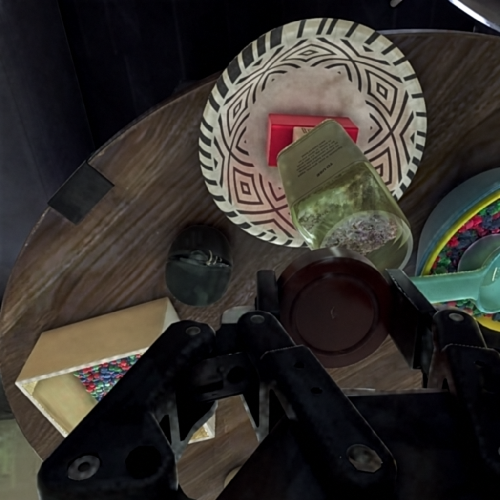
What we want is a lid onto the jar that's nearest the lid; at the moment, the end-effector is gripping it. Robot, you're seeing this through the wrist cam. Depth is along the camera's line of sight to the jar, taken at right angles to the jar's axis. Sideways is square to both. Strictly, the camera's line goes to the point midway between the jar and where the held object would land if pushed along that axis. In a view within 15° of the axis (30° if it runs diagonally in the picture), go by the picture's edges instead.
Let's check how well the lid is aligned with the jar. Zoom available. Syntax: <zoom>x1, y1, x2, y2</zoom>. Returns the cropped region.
<zoom>190, 140, 470, 420</zoom>
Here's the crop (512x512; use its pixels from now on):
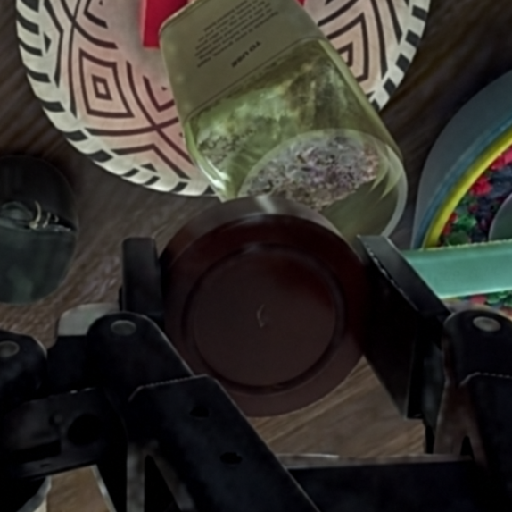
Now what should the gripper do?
Swing the lid's rear end 4° left and 13° away from the camera, pivoting on its leading end. Shift the lid 21 mm right and 4 mm towards the camera. Then push it straight on.
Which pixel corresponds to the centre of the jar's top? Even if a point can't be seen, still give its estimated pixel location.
(320, 205)
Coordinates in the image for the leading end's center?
(252, 295)
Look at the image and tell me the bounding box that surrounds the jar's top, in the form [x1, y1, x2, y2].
[235, 128, 406, 273]
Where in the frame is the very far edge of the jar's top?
(343, 267)
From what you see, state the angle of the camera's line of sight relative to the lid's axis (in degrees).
28°
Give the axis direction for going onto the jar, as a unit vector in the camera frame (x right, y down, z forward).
[-0.04, -0.53, 0.85]
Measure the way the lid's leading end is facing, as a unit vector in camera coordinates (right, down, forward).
[-0.01, -0.32, 0.95]
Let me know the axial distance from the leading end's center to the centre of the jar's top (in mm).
16 mm
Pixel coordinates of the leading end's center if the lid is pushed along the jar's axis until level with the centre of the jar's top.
(239, 252)
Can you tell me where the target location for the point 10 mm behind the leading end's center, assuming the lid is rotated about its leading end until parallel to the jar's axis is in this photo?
(262, 326)
